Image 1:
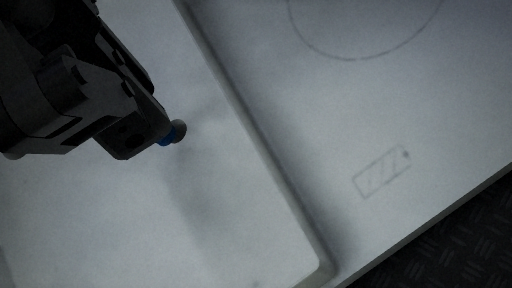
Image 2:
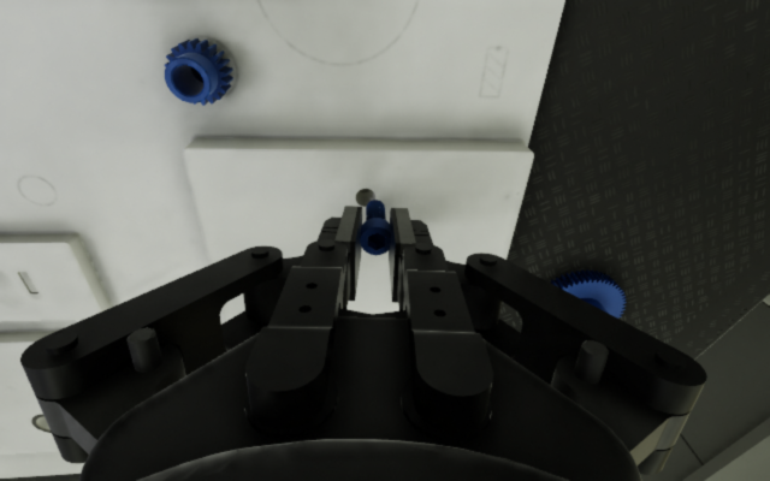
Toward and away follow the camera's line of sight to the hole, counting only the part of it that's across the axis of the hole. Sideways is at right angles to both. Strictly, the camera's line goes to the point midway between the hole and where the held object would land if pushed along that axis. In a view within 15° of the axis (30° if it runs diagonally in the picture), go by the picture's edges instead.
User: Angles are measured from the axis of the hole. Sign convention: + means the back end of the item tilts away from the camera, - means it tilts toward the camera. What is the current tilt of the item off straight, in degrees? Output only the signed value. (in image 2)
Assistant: -3
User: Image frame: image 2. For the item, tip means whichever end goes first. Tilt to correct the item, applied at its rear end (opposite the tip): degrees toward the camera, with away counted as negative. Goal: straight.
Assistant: -3°
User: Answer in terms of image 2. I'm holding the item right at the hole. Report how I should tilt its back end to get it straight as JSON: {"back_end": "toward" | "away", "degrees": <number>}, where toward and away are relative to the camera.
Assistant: {"back_end": "away", "degrees": 3}
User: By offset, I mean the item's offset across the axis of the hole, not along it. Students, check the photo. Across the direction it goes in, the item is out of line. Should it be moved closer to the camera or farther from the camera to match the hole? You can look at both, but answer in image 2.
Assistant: Closer
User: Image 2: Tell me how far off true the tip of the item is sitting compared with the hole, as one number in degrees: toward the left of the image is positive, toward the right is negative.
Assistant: -3°
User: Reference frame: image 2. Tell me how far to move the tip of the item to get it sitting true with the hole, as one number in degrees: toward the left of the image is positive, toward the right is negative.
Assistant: 3°
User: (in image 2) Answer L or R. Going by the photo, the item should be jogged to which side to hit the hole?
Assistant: L
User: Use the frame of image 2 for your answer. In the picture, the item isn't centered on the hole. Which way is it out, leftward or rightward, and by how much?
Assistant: Rightward, 3.8 mm
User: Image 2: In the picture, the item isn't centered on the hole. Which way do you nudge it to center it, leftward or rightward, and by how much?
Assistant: Leftward, 3.8 mm
